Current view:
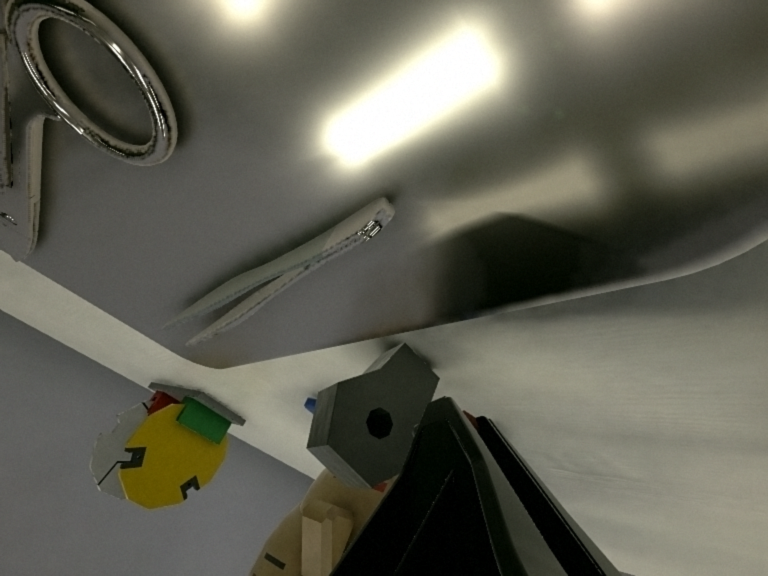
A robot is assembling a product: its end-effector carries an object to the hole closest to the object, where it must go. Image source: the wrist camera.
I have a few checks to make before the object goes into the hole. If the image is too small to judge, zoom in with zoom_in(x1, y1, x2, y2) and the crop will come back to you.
zoom_in(340, 390, 440, 490)
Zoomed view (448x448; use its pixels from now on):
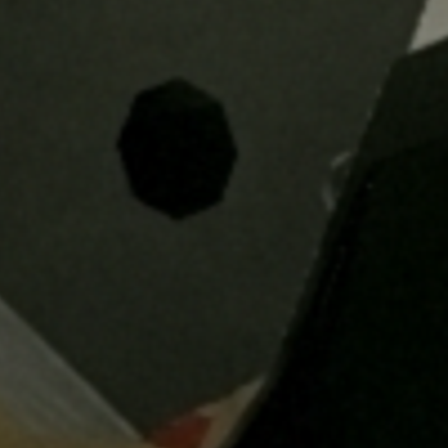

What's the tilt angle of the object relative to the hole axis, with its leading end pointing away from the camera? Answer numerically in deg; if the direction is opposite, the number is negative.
0

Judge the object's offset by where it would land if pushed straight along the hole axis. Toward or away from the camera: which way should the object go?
Toward the camera

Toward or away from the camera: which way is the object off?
Away from the camera

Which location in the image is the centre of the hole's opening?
(178, 148)

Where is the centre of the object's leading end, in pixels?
(331, 191)

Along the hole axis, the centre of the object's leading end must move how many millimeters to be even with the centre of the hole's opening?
20.0 mm

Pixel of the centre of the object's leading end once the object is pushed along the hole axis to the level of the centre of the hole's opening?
(223, 207)
